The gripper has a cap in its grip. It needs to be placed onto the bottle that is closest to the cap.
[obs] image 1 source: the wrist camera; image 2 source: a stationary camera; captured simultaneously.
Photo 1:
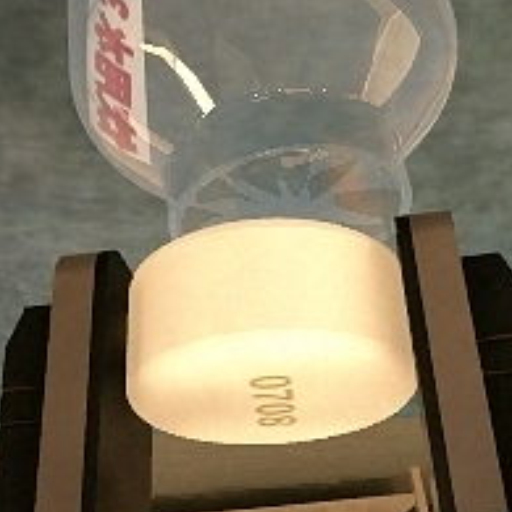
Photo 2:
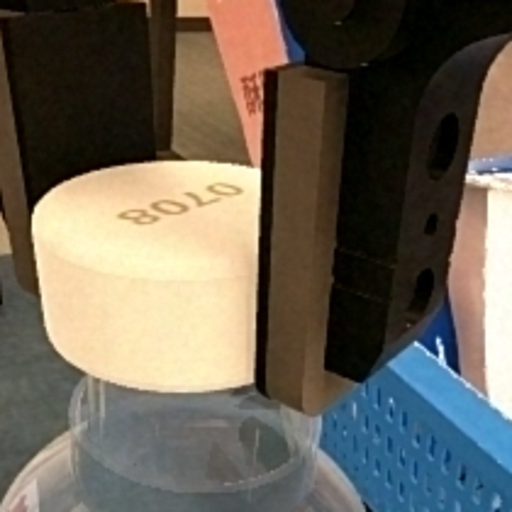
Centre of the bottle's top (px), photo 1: (300, 266)
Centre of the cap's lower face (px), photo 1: (267, 282)
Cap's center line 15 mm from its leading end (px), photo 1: (273, 390)
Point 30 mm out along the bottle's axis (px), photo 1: (338, 485)
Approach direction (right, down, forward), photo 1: [-0.14, -0.83, 0.54]
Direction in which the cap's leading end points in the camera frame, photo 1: [-0.06, -0.85, 0.52]
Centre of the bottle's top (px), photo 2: (201, 360)
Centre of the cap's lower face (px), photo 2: (187, 323)
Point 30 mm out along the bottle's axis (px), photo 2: (219, 128)
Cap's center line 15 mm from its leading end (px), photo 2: (184, 214)
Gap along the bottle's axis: 3 mm
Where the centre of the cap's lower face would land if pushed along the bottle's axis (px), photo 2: (186, 340)
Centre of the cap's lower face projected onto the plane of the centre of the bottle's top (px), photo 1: (265, 265)

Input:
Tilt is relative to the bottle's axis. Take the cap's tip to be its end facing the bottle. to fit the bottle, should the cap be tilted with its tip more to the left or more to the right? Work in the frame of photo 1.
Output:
left

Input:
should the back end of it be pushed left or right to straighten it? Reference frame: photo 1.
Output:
right

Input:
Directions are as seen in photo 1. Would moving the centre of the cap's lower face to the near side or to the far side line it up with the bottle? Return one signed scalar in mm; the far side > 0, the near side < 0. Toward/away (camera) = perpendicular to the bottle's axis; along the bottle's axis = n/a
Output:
+2

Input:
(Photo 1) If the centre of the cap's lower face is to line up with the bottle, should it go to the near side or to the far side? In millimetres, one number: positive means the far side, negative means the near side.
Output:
+2

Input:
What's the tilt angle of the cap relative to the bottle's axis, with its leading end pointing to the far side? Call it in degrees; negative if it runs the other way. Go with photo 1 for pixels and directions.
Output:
-1

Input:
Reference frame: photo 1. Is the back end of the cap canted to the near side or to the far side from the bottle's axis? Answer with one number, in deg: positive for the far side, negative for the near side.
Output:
+1

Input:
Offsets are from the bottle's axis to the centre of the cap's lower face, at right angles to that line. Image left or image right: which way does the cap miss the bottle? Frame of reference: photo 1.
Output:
Image left

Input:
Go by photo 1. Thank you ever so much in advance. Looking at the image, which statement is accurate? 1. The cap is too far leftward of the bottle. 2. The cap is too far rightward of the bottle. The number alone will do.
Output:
1
